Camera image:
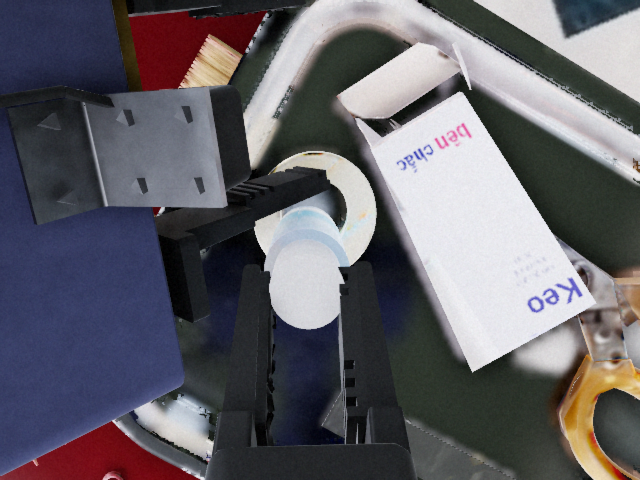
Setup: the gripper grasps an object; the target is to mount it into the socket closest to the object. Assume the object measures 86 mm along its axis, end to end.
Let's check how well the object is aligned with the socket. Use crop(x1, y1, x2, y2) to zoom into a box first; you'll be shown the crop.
crop(210, 120, 390, 300)
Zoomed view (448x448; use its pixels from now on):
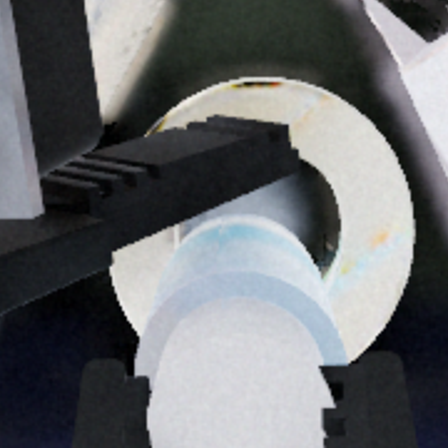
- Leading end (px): (242, 290)
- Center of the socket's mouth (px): (260, 238)
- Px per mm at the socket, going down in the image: 6.5

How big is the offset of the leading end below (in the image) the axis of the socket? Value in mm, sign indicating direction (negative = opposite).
+4.1

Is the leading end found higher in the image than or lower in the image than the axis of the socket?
Lower

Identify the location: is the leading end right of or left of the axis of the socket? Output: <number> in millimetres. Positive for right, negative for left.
-3.1
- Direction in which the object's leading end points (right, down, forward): [-0.02, -0.14, 0.99]

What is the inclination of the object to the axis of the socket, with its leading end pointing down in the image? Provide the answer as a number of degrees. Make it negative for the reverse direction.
0
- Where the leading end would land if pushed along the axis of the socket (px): (240, 265)
